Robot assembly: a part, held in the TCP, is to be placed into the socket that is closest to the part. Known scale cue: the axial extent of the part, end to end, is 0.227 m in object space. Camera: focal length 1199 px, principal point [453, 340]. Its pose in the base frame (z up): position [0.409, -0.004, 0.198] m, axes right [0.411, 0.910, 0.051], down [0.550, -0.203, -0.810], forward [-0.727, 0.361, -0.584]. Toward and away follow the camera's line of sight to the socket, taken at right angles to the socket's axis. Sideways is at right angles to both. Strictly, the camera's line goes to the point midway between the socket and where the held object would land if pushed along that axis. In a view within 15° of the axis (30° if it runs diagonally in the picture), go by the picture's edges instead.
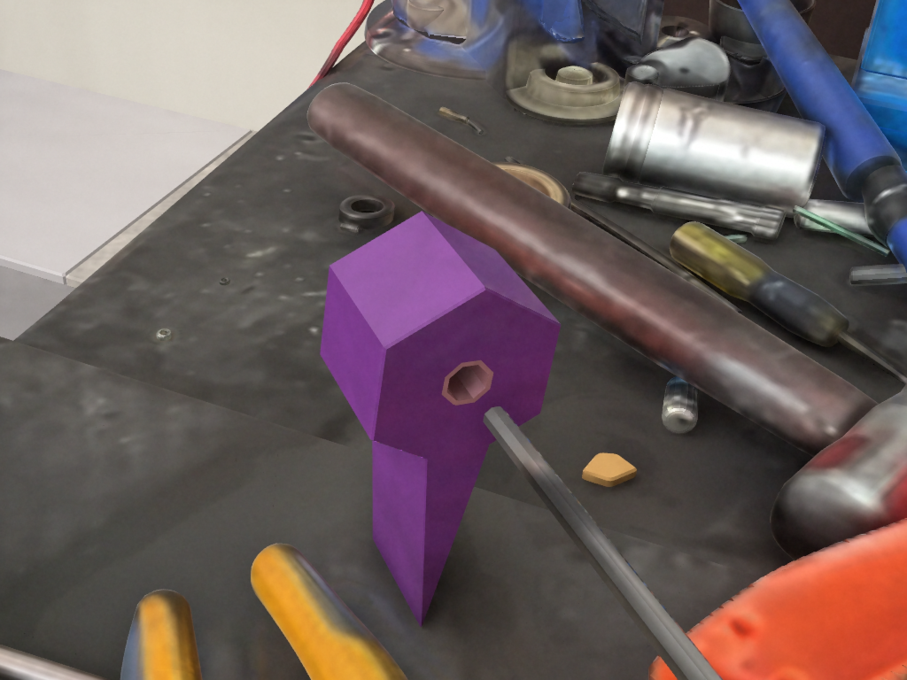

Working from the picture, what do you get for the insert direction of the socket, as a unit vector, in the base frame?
[-1.00, 0.00, 0.00]
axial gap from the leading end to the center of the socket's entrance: 9.5 mm
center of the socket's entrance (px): [467, 383]
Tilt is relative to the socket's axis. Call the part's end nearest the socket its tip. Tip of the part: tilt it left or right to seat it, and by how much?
Right by 2°
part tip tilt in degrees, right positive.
-2
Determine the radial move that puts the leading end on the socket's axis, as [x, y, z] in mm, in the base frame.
[0.0, -1.4, 1.7]
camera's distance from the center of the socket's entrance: 25.1 cm
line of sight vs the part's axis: 47°
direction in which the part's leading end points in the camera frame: [-0.43, -0.53, 0.73]
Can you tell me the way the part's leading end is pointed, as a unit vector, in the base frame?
[-1.00, -0.02, -0.02]
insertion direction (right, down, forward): [-0.41, -0.55, 0.73]
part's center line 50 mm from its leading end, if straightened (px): [618, 585]
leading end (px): [493, 415]
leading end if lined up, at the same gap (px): [487, 410]
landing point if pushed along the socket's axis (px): [473, 388]
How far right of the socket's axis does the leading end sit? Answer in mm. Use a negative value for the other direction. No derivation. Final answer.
0.4
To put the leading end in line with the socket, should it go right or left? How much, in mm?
left, 0.4 mm
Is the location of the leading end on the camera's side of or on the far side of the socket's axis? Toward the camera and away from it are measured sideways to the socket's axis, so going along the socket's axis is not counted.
far side
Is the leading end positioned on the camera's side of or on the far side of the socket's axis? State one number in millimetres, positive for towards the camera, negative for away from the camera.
-2.2
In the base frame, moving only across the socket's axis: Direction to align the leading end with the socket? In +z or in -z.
+z
